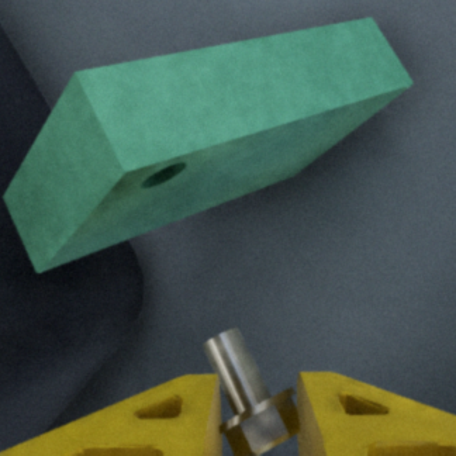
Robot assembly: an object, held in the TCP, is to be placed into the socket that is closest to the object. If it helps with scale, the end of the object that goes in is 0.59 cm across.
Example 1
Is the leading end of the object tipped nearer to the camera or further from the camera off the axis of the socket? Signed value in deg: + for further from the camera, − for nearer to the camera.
8

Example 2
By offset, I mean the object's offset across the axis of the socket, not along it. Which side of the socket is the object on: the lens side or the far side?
the far side

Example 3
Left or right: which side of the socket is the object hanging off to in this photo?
left

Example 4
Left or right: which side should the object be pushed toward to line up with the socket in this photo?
right

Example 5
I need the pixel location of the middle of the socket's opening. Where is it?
[163, 175]

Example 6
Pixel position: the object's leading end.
[220, 336]

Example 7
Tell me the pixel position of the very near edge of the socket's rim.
[161, 169]

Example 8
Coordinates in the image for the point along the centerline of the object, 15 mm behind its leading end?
[267, 434]

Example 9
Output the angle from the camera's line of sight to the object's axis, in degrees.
83°

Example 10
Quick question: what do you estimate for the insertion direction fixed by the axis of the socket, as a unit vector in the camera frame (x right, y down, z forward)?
[-0.46, -0.86, 0.23]

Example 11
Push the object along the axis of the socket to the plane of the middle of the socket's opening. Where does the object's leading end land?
[146, 189]

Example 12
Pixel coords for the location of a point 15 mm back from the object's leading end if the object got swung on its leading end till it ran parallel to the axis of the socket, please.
[268, 432]
